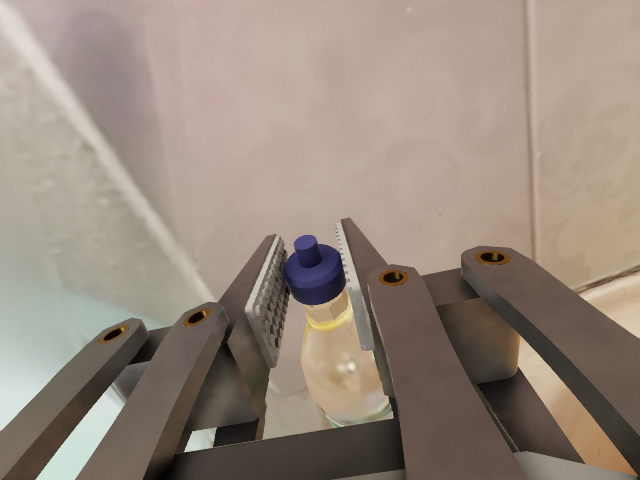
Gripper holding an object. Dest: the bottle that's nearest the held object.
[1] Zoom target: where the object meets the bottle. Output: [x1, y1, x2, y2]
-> [270, 220, 380, 330]
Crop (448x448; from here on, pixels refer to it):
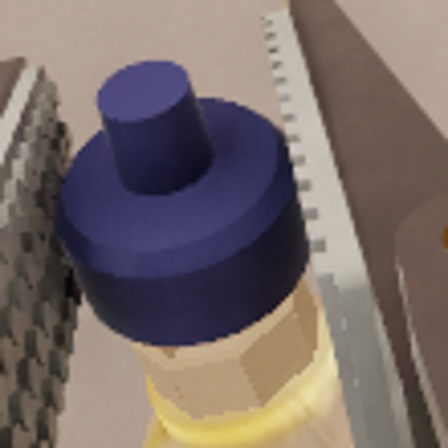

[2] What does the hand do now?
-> Tilt the object's back end 6 degrees left and 14 degrees away from the camera, pivoting on its leading end. Then push it straight on.

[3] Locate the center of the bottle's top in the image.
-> (215, 303)

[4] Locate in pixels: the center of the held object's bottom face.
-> (195, 250)

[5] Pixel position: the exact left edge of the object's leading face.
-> (84, 297)

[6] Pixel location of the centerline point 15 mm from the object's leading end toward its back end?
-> (160, 145)

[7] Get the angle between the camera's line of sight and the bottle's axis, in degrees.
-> 56 degrees

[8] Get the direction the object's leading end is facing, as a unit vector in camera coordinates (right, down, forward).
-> [0.22, 0.78, 0.59]

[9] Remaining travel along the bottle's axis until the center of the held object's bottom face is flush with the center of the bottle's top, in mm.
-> 6.8 mm

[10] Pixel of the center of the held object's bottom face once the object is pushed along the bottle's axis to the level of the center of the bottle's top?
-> (219, 299)

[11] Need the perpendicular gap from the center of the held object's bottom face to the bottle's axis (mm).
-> 0.7 mm
